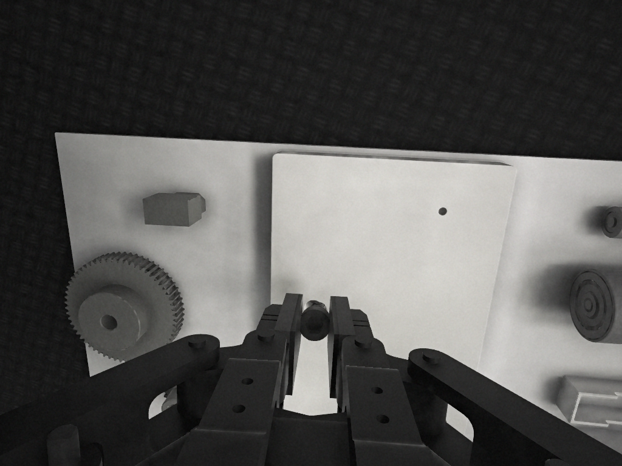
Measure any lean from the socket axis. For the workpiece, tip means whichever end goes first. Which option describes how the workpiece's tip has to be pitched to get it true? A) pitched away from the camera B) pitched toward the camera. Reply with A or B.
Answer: B

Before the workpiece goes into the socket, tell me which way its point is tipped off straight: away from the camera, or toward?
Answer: Away

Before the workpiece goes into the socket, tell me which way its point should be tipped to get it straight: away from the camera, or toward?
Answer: Toward

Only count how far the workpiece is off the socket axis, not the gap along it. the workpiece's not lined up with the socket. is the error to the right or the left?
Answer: to the right

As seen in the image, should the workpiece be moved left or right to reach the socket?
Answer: Left

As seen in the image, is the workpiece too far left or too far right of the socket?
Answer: Too far right

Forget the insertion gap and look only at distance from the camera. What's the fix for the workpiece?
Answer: Move it away from the camera.

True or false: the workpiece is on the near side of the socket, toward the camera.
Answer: True
